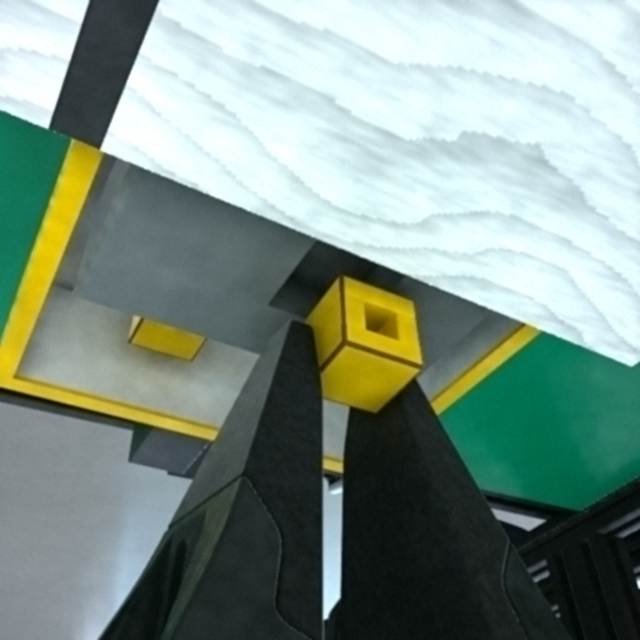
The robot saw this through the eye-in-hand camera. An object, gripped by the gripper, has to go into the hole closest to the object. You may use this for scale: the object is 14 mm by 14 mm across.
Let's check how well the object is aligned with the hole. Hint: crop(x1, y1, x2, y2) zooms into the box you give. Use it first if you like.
crop(230, 160, 520, 450)
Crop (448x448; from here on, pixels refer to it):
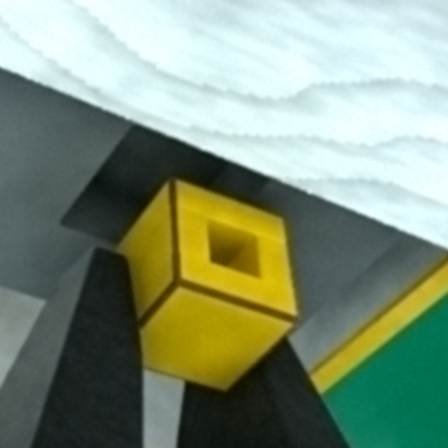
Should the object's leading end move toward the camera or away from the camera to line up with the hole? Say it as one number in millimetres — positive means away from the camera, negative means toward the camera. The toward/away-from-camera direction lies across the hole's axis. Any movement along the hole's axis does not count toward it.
-1.8
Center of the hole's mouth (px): (162, 201)
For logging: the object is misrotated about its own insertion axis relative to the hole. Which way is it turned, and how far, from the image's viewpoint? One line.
counterclockwise 2 degrees
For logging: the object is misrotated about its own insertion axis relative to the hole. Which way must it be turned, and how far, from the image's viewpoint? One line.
clockwise 2 degrees
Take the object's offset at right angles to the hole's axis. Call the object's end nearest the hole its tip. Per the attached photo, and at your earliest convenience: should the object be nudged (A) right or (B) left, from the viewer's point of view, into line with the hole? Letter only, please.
B
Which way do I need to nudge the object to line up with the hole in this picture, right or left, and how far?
Left, 3.3 mm
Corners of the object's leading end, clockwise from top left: (170, 173), (286, 216), (218, 291), (108, 255)
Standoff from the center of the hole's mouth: 3.8 mm
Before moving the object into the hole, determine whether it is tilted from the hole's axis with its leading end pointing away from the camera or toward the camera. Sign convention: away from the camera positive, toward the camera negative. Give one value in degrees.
0
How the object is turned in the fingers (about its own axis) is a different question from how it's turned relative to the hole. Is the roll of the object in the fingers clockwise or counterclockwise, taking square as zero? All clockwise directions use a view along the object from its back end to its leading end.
Counterclockwise
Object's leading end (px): (196, 236)
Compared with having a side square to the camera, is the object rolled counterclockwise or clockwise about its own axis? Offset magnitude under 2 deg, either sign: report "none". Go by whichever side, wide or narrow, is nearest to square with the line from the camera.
Clockwise
